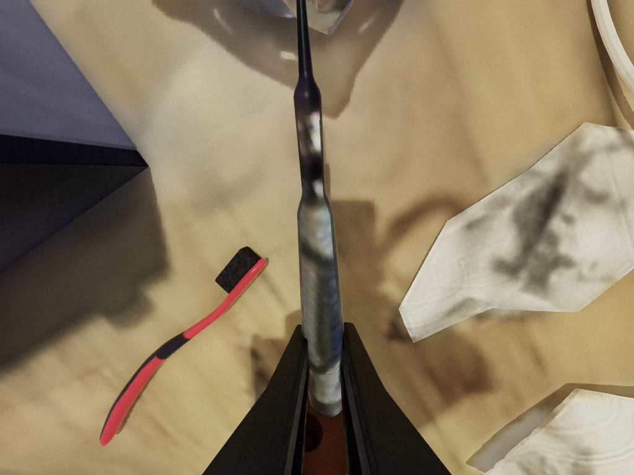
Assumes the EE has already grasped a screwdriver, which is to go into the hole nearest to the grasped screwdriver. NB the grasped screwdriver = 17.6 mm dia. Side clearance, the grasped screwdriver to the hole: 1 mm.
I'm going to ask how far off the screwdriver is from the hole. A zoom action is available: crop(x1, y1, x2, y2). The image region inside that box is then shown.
crop(170, 175, 470, 475)
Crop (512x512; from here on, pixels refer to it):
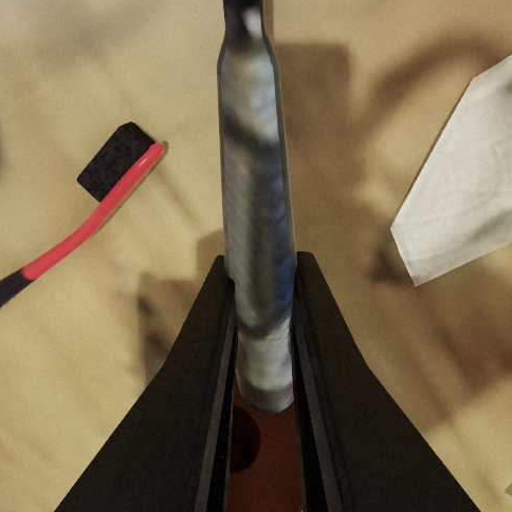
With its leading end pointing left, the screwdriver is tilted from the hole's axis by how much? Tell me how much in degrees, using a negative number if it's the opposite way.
-10
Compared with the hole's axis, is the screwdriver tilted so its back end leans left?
Yes
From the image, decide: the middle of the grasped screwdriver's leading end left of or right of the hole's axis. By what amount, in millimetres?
Right, 7.4 mm
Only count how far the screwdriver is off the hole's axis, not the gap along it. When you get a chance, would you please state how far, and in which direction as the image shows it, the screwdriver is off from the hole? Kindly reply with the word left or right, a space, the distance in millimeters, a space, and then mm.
right 7.4 mm
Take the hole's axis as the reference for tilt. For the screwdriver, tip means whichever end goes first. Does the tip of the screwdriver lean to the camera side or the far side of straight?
It leans to the far side, by 16°.
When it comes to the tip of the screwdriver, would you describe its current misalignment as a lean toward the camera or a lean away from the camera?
Away
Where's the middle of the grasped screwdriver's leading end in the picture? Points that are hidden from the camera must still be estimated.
(268, 379)
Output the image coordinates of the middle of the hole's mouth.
(228, 435)
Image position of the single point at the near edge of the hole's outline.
(219, 470)
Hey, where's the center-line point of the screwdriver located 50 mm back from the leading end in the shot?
(260, 251)
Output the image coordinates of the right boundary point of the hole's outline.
(260, 447)
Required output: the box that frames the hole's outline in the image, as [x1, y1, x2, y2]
[196, 403, 260, 472]
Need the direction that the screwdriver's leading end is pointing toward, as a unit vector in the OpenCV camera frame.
[0.06, 0.88, 0.47]
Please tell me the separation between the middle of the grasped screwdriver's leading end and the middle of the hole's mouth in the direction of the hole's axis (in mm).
26.1 mm
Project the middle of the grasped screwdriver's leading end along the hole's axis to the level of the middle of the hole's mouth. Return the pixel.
(251, 447)
